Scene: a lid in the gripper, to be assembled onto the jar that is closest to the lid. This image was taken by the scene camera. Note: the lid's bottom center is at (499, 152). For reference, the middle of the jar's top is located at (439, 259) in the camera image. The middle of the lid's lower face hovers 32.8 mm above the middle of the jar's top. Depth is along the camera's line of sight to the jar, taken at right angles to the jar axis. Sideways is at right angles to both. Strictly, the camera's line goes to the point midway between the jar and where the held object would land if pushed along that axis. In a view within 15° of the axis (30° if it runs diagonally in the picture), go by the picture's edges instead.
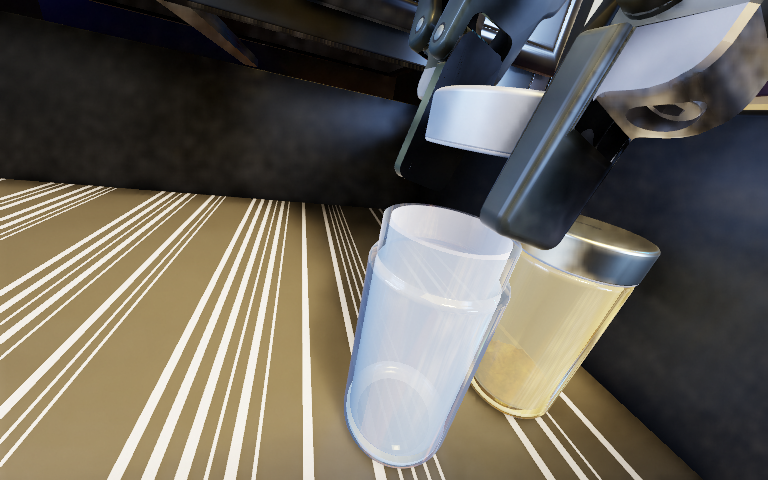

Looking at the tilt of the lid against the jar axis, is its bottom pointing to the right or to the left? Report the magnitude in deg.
right, 1°

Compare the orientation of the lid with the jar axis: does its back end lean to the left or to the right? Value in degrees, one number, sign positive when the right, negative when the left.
-1

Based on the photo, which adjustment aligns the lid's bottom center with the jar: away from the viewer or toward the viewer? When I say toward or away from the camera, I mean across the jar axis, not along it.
toward

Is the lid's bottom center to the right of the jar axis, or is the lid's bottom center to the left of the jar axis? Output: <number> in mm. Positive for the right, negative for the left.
6.8

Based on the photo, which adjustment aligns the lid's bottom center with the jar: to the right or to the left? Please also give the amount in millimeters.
left, 6.8 mm
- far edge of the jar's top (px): (449, 237)
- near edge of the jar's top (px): (424, 295)
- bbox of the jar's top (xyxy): [373, 231, 511, 304]
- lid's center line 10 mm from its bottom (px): (512, 114)
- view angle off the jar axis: 65°
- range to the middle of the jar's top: 8.1 cm
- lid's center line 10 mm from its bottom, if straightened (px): (513, 114)
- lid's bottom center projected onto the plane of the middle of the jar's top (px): (465, 251)
